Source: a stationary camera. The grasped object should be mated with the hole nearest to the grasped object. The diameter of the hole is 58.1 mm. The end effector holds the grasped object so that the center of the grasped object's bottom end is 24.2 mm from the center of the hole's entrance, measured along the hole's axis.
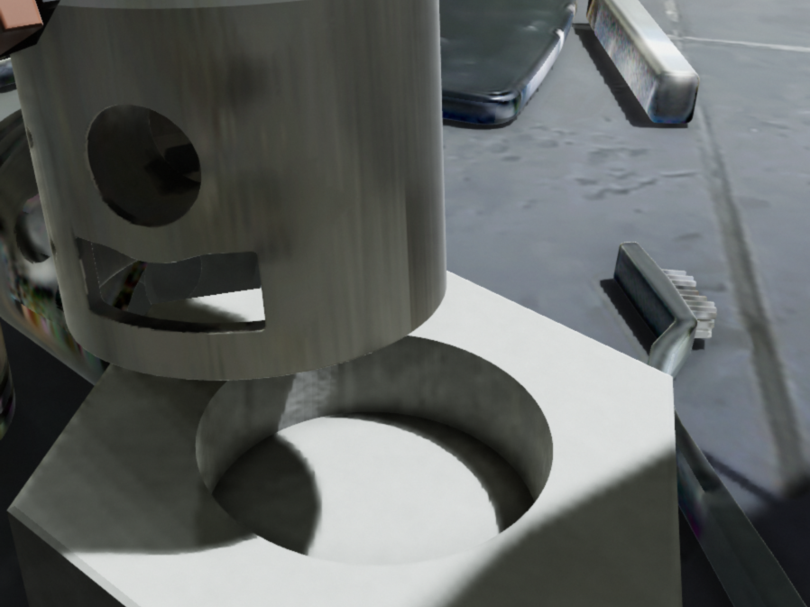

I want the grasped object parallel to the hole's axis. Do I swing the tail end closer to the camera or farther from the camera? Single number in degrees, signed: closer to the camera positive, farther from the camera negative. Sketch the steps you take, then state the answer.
If it were straight, the grasped object would be seen about 58° from end-on
It's seen about 66° from end-on
Its tail end leans 66 - 58 = 8° farther from the camera, so its lower end points closer to the camera
Answer: +8

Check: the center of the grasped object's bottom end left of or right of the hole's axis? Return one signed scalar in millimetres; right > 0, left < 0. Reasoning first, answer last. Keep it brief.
Lower end at [261, 289], hole at [377, 433]
Gap along the axis ≈ 24.2 mm
Pushed straight in, it lands at [266, 412]
Its miss has a component of 111.1 px left
Scale that way ≈ 6.1 px/mm
Offset = 111.1 / 6.1 = 18.2 mm
Answer: -18.2

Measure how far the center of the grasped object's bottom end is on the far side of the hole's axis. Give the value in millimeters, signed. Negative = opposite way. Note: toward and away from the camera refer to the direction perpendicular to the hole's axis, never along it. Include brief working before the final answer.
Lower end at [261, 289], hole at [377, 433]
Gap along the axis ≈ 24.2 mm
Pushed straight in, it lands at [266, 412]
Its miss has a component of 21.8 px farther from the camera
Scale that way ≈ 3.86 px/mm
Offset = 21.8 / 3.86 = 5.6 mm
Answer: +5.6
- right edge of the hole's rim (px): [550, 431]
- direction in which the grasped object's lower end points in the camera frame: [0.02, 0.89, 0.46]
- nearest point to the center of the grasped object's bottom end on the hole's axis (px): [381, 310]
